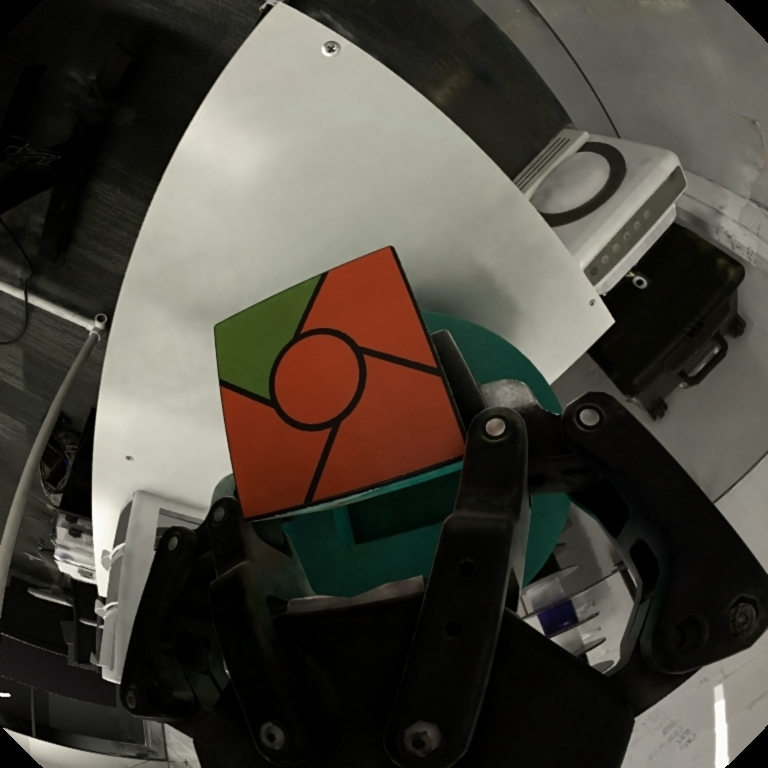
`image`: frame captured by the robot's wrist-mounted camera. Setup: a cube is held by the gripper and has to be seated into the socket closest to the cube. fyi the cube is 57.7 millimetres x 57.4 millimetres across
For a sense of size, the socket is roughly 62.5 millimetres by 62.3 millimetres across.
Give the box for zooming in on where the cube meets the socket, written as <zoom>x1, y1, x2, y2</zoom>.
<zoom>210, 290, 590, 670</zoom>
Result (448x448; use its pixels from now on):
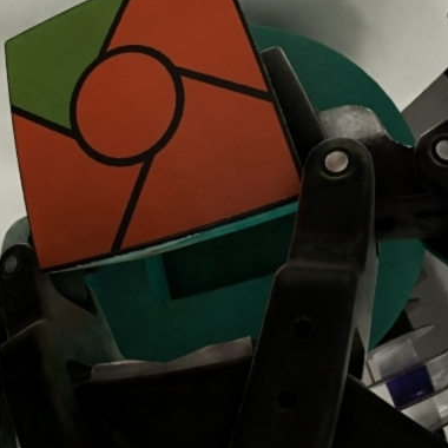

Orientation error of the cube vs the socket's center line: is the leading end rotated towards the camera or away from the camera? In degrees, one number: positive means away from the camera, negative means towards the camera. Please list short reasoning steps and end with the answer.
Leading end at (196, 151)
50 mm back along its center line: (138, 113)
If it were straight, that would be at (164, 68)
The difference has a component of 30.5 px towards the camera
At about 3.79 px/mm, that's 30.5 / 3.79 = 8.0 mm
Its tail end leans asin(8.0 / 50) = 9° that way, so its leading end points away from the camera
So: 9

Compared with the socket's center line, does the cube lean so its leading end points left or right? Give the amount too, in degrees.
10° right

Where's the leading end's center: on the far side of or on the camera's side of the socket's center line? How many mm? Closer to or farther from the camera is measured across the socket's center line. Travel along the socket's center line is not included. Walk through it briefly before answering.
Leading end at (196, 151), socket at (222, 192)
Gap along the axis ≈ 10.7 mm
Pushed straight in, it lands at (200, 162)
Its miss has a component of 36.0 px away from the camera
Scale that way ≈ 2.71 px/mm
Offset = 36.0 / 2.71 = 13.3 mm
So: 13.3 mm to the far side

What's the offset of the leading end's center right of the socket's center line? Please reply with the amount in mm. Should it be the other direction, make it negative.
-3.8

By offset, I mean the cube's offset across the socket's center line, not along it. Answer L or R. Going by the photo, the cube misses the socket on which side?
L
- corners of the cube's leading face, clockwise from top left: (101, 103), (250, 45), (308, 206), (140, 258)
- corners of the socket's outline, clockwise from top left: (120, 138), (280, 92), (339, 251), (154, 304)
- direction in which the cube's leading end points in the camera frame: [0.23, 0.26, 0.94]
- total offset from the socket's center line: 13.8 mm
